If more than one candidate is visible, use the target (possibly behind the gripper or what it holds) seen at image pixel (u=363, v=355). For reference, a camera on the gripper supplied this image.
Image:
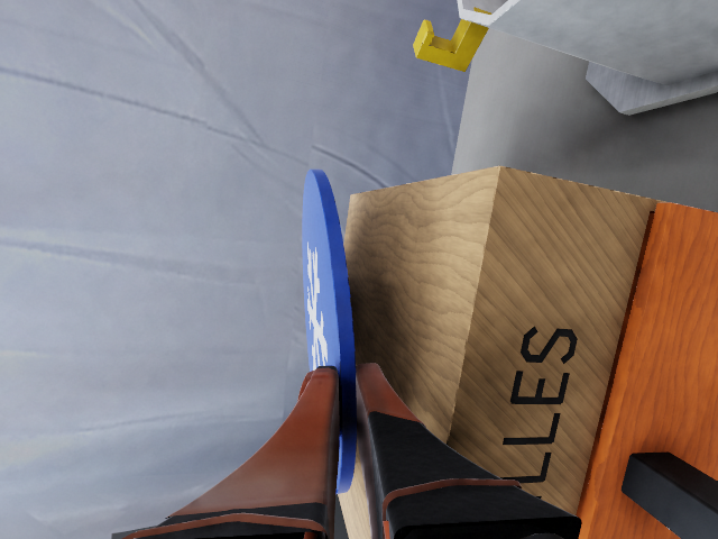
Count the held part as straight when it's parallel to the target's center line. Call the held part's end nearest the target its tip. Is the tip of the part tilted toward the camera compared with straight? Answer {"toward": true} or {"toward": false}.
{"toward": true}

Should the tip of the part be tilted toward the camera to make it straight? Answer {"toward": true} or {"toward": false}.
{"toward": false}

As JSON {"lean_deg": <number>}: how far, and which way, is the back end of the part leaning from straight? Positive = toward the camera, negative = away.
{"lean_deg": -4}

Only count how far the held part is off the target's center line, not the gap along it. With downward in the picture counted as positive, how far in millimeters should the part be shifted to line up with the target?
+16 mm

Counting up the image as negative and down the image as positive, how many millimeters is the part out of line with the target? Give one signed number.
-16 mm

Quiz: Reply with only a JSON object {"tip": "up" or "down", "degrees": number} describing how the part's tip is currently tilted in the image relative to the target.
{"tip": "up", "degrees": 9}

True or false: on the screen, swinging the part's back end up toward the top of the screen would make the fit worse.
False

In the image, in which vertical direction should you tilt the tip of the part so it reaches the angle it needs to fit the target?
Down
